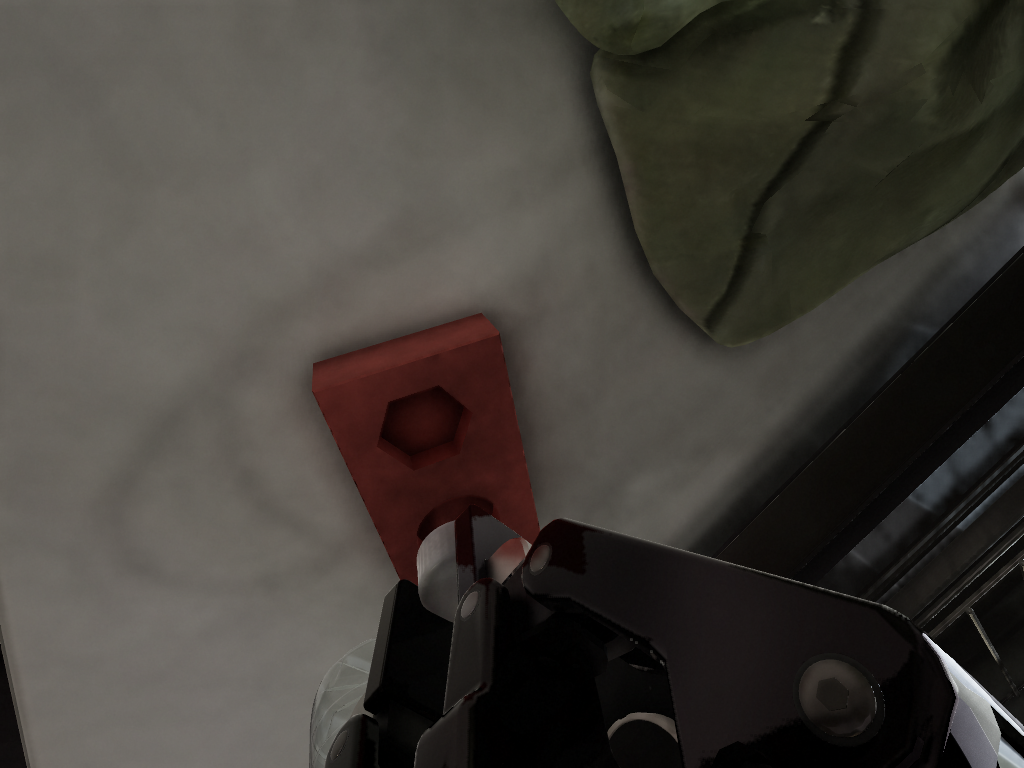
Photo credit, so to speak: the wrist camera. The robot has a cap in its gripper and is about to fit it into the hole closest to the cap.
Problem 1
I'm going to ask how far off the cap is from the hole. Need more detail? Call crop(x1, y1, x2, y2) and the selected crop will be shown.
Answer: crop(370, 460, 540, 630)
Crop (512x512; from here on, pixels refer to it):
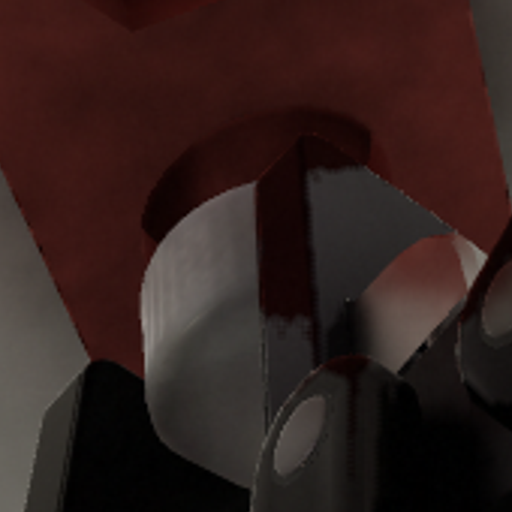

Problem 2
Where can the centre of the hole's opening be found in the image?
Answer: [270, 211]

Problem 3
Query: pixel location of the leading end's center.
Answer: [279, 291]

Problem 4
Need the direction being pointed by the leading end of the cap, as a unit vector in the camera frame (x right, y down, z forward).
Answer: [-0.20, -0.36, 0.91]

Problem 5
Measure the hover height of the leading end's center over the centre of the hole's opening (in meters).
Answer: 0.0155 m

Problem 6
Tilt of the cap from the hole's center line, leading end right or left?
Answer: right

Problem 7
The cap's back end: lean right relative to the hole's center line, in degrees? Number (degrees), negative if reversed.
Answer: -7

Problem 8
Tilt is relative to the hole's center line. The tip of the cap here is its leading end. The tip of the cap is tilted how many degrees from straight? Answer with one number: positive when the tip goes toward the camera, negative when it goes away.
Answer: -7°

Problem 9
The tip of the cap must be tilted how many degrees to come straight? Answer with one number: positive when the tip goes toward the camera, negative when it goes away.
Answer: +7°

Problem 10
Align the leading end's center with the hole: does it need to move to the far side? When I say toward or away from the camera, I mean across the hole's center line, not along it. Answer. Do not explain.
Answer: yes

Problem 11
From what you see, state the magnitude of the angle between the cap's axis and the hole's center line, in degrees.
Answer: 10°
